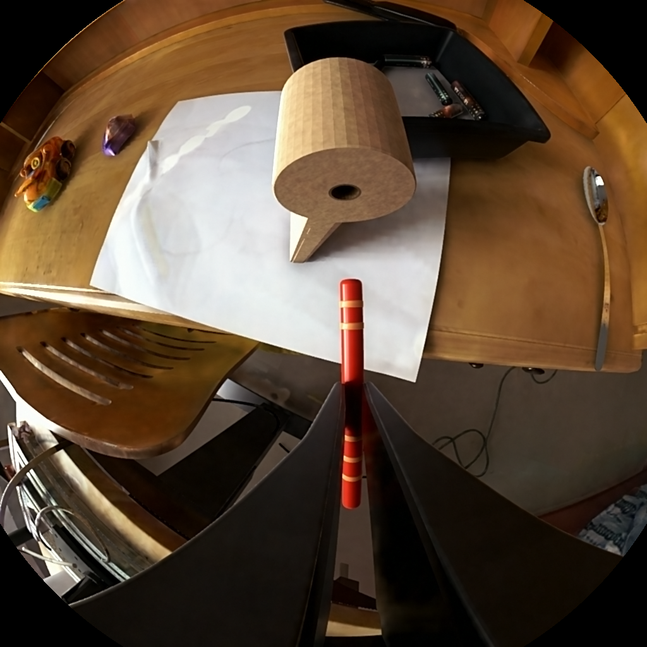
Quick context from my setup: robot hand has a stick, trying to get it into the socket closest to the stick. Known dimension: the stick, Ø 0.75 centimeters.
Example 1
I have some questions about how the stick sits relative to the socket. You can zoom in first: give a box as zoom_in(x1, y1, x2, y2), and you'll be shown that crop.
zoom_in(220, 140, 470, 390)
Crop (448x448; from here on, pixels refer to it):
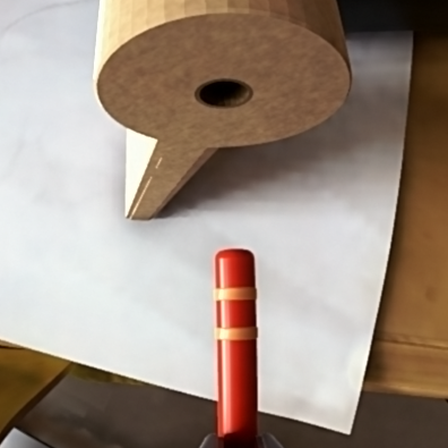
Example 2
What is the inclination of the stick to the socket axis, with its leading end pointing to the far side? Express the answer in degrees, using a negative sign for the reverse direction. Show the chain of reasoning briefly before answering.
Leading end at x=234, y=250
30 mm back along its center line: x=238, y=418
If it were straight, that would be at x=238, y=421
The difference has a component of 2.2 px to the far side
At about 0.74 px/mm, that's 2.2 / 0.74 = 3.0 mm
Its back end leans asin(3.0 / 30) = 6° that way, so its leading end points to the near side
Answer: -6
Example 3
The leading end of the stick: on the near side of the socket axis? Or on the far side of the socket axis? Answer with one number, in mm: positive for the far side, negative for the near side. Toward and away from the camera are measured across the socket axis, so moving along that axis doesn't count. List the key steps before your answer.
Leading end at x=234, y=250, socket at x=223, y=94
Gap along the axis ≈ 28.0 mm
Pushed straight in, it lands at x=227, y=111
Its miss has a component of 17.3 px to the far side
Scale that way ≈ 2.65 px/mm
Offset = 17.3 / 2.65 = 6.5 mm
Answer: +6.5
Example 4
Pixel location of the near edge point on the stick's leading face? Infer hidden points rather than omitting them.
x=234, y=247
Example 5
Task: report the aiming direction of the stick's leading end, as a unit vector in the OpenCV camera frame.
[-0.03, -1.00, -0.04]
